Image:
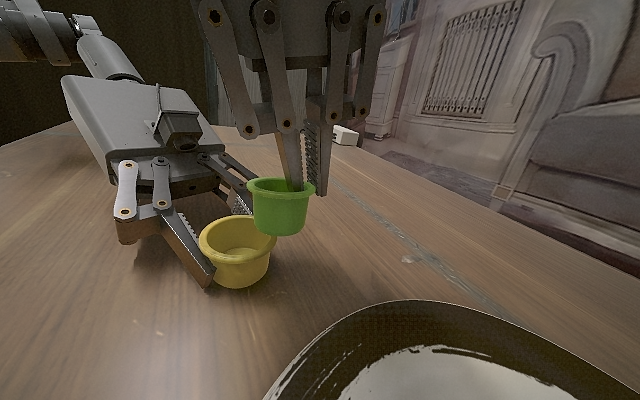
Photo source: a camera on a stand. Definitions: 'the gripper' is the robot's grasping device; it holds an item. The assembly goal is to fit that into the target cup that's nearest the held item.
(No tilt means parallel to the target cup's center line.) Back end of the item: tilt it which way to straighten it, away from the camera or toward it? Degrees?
Toward the camera, 9°
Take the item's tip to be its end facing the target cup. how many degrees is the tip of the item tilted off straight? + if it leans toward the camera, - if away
+9°
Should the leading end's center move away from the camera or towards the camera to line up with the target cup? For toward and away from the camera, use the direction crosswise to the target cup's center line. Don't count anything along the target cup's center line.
towards
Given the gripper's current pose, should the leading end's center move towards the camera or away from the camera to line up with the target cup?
towards
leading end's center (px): (279, 225)
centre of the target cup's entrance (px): (240, 233)
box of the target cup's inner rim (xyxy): [206, 217, 271, 254]
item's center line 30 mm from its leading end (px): (281, 189)
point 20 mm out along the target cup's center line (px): (240, 210)
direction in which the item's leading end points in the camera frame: [-0.11, 0.95, 0.30]
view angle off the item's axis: 64 degrees
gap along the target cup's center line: 4.6 mm
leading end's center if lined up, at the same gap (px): (240, 228)
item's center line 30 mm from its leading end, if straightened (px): (283, 192)
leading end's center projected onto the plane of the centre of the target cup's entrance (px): (279, 230)
